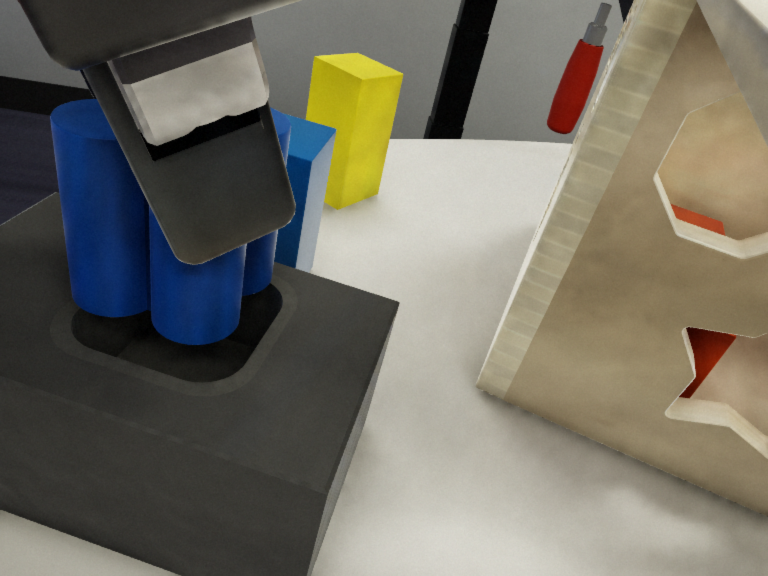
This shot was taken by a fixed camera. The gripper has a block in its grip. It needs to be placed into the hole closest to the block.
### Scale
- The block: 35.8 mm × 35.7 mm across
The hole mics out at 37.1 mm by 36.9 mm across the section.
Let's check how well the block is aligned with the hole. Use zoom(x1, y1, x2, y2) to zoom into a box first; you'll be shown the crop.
zoom(0, 150, 390, 540)
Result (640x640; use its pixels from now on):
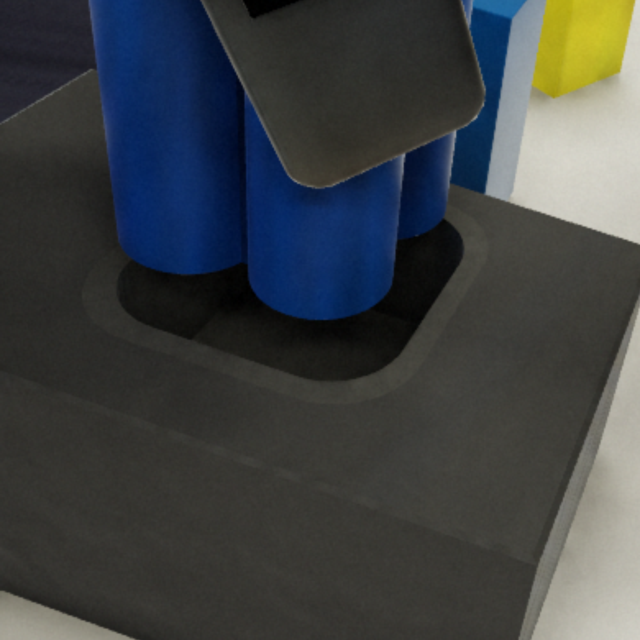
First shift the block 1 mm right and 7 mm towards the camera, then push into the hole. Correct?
Yes. It's already straight, so go ahead.
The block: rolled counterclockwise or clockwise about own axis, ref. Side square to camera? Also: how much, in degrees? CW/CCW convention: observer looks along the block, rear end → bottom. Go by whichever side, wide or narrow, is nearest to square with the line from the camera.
clockwise, 29°
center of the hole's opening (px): x=303, y=261
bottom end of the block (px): x=294, y=217
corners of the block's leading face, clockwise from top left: x=86, y=249, x=246, y=121, x=464, y=191, x=354, y=340
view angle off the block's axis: 52°
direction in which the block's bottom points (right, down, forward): [-0.21, 0.79, 0.58]
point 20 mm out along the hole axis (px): x=304, y=137
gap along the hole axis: 2 mm
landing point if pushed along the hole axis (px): x=294, y=229
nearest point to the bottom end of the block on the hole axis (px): x=303, y=250
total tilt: 1°
